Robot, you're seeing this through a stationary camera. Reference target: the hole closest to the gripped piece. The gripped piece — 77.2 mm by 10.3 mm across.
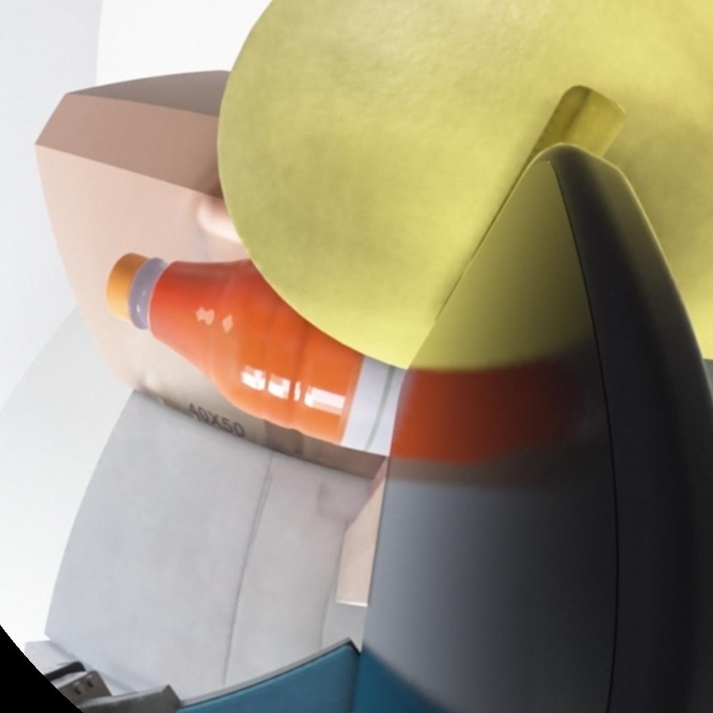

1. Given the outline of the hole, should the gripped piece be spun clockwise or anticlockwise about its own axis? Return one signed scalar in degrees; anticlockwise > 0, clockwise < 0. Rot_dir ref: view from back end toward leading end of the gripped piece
1
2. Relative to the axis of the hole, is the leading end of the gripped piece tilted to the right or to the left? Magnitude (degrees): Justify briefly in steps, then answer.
Leading end at (474, 297)
50 mm back along its center line: (456, 579)
If it were straight, that would be at (457, 579)
The difference has a component of 0.9 px to the left
At about 7.32 px/mm, that's 0.9 / 7.32 = 0.1 mm
Its back end leans asin(0.1 / 50) = 0° that way
So: 0°
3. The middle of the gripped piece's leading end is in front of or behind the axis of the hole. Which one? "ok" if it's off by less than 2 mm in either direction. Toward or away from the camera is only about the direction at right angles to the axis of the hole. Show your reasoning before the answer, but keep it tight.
Leading end at (474, 297), hole at (510, 242)
Gap along the axis ≈ 19.2 mm
Pushed straight in, it lands at (476, 233)
Its miss has a component of 10.7 px toward the viewer
Scale that way ≈ 3.24 px/mm
Offset = 10.7 / 3.24 = 3.3 mm
So: In front
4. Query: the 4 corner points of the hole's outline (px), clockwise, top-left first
(571, 78), (632, 112), (472, 337), (431, 326)
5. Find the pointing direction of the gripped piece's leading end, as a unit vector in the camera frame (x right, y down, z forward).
[0.10, -0.77, 0.63]
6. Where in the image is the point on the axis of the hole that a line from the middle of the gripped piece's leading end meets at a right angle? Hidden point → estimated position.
(515, 306)
